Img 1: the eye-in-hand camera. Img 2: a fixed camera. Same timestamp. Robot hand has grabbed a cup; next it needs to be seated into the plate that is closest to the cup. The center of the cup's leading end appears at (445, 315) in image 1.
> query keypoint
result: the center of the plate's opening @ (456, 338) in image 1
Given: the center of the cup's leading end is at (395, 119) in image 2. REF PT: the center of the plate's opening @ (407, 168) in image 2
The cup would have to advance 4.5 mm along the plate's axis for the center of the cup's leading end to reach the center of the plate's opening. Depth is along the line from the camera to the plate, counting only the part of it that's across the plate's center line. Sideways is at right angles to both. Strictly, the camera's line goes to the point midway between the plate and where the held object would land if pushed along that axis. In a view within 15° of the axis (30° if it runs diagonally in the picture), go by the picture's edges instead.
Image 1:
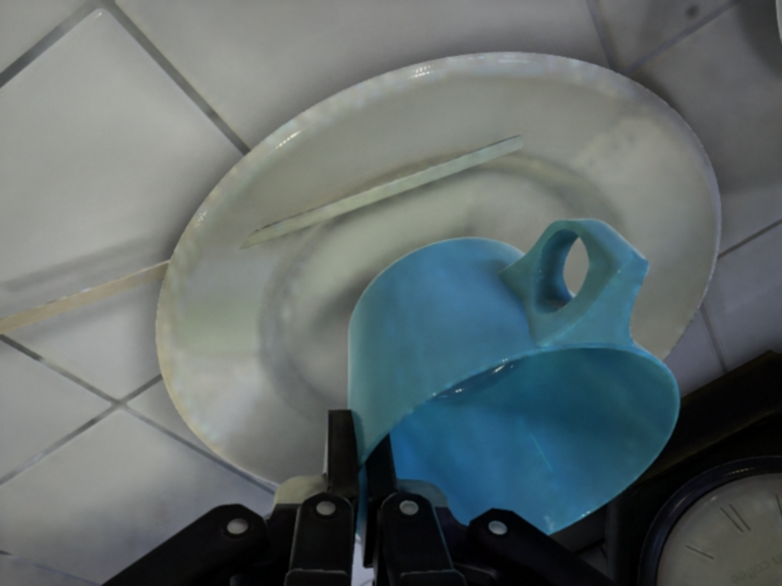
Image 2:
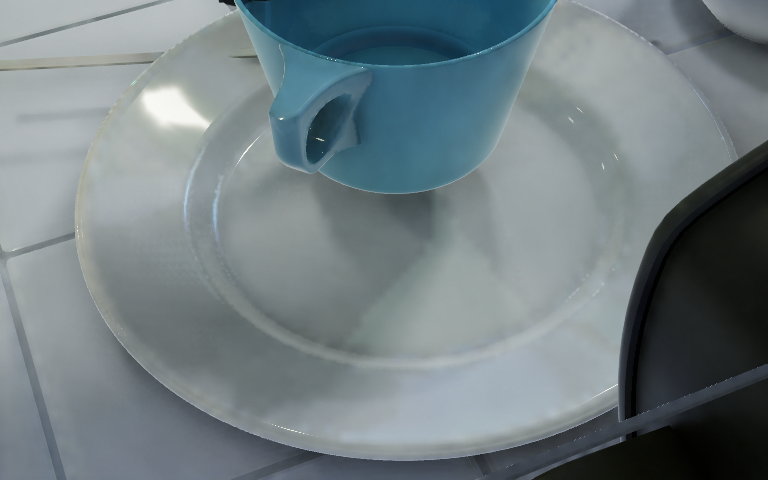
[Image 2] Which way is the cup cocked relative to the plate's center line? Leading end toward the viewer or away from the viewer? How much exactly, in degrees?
Away, 0.7 deg
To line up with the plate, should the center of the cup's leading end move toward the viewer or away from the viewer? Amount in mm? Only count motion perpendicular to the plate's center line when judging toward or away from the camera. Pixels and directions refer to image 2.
Toward, 18.3 mm
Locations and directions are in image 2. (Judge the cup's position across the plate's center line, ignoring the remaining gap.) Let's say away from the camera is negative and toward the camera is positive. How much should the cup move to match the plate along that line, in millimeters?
+18.3 mm
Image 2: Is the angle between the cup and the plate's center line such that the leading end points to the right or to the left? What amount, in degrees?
Left, 1.4 deg
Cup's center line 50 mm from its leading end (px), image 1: (498, 428)
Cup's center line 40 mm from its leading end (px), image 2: (395, 23)
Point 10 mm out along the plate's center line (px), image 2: (406, 146)
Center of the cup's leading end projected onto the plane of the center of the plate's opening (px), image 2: (395, 130)
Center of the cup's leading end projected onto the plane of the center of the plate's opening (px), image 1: (441, 307)
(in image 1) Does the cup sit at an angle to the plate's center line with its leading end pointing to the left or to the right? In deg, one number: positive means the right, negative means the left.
-1.2
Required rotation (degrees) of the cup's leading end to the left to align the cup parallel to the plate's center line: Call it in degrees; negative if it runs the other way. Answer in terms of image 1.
-1.2
